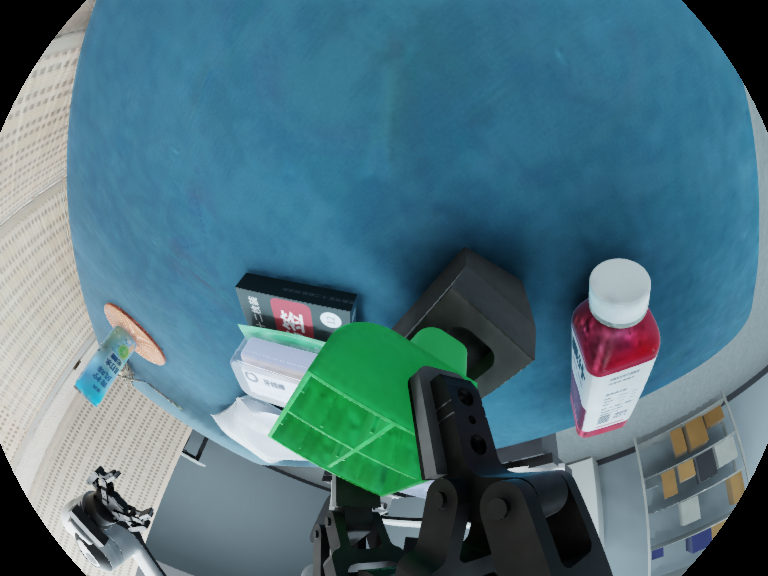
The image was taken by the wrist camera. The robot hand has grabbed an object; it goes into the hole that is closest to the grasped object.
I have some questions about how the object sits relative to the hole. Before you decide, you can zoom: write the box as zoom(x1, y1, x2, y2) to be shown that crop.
zoom(280, 240, 560, 520)
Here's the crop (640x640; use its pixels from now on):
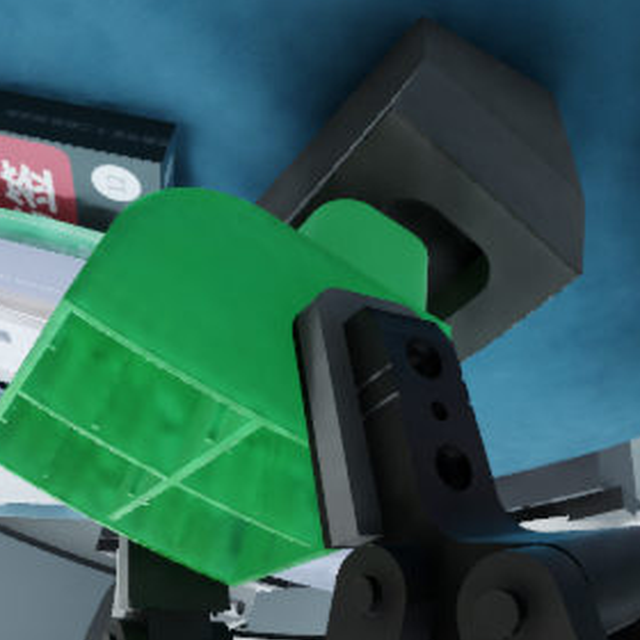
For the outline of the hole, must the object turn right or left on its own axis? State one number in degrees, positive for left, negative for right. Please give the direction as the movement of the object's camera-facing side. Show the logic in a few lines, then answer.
Across its leading end, its midline runs from [262, 266] to [360, 325]
Matched to the hole, that would run from [262, 266] to [360, 325]
So it's rolled about 0°
Answer: 0
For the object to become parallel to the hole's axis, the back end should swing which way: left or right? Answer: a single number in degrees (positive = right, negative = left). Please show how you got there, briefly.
Leading end at [313, 297]
50 mm back along its center line: [263, 483]
If it were straight, that would be at [204, 451]
The difference has a component of 66.4 px right
At about 5.59 px/mm, that's 66.4 / 5.59 = 11.9 mm
Its back end leans asin(11.9 / 50) = 14° that way, so its leading end points left
Answer: -14
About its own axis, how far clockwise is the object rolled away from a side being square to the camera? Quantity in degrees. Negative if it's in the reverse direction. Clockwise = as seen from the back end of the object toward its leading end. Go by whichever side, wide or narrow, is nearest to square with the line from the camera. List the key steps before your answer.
Across its leading end, its midline runs from [262, 266] to [360, 325]
Square to the camera, that would run from [254, 283] to [371, 310]
So it's rolled about 25° clockwise
Answer: +25
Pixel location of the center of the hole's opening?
[371, 303]
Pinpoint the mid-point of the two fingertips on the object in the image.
[247, 405]
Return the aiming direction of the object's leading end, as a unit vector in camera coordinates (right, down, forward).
[0.25, -0.46, 0.85]
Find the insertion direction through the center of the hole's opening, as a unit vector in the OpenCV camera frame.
[0.46, -0.35, 0.82]
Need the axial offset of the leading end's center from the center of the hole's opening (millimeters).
4.7 mm
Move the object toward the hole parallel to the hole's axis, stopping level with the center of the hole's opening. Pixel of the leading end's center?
[320, 285]
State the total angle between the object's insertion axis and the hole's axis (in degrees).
14°
